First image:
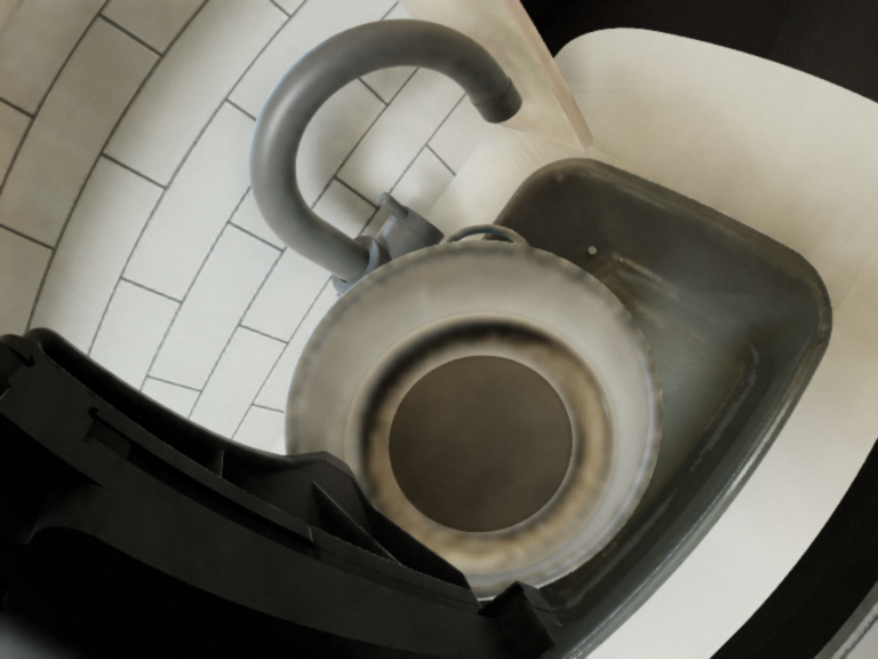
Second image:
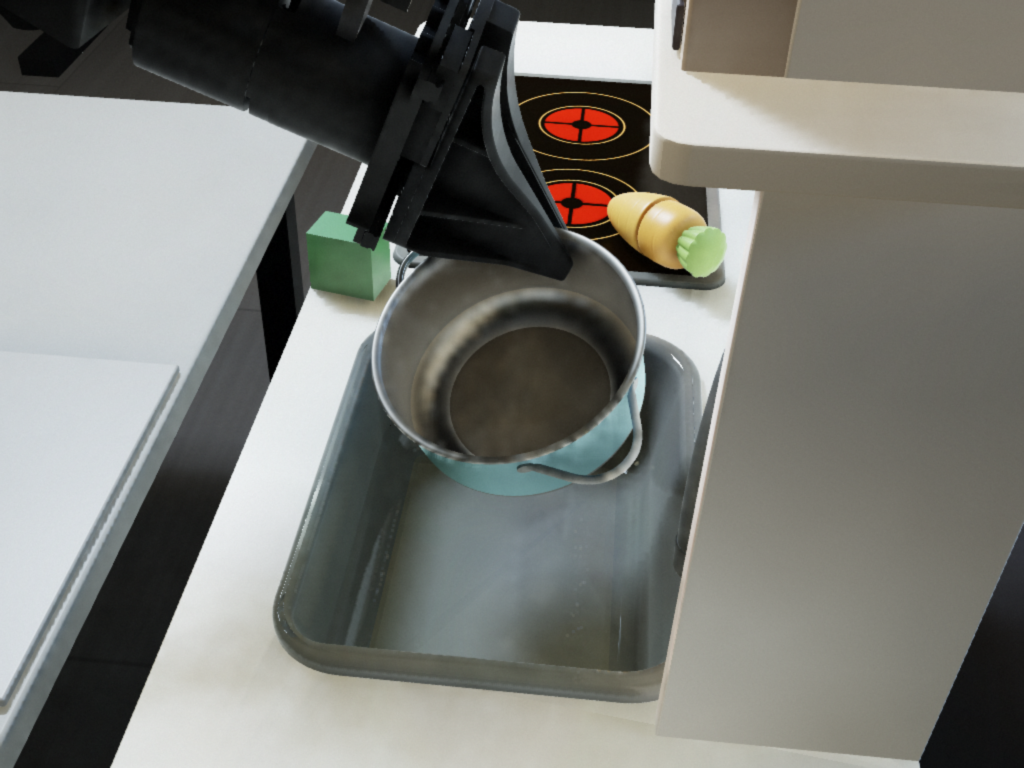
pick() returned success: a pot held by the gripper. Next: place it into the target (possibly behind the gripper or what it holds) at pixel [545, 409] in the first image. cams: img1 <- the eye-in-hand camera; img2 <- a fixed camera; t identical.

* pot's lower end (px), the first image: (479,439)
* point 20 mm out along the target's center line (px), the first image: (528,402)
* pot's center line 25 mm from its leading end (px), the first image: (473,422)
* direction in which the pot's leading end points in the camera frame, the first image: [0.16, 0.48, 0.86]
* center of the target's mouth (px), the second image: (510,467)
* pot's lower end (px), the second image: (529,396)
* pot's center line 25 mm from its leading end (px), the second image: (518,369)
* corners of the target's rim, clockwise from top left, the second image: (377,316), (686,340), (696,679), (271,639)
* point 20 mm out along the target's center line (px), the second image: (511,434)
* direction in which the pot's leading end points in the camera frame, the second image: [0.21, 0.50, 0.84]
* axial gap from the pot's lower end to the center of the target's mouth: 2.35 cm
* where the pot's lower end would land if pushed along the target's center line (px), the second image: (527,434)
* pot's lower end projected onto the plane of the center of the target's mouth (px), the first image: (503,444)
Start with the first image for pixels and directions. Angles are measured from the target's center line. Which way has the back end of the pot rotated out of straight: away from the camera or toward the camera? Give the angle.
Toward the camera, 20°
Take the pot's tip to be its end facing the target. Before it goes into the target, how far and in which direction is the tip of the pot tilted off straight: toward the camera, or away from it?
20° away from the camera
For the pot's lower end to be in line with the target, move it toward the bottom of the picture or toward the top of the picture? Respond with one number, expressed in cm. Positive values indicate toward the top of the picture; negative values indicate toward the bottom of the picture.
2.01
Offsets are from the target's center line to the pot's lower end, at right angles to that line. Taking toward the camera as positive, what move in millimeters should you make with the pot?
15.1 mm
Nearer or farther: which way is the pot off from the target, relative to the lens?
Farther
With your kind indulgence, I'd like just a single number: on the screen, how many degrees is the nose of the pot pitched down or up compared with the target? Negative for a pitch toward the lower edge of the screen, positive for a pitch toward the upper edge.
-16°
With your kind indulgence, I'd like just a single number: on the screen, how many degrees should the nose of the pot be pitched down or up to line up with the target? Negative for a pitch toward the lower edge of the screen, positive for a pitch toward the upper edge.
+16°
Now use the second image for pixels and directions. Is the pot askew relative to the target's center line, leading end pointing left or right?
right
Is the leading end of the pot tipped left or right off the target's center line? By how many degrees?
13° right
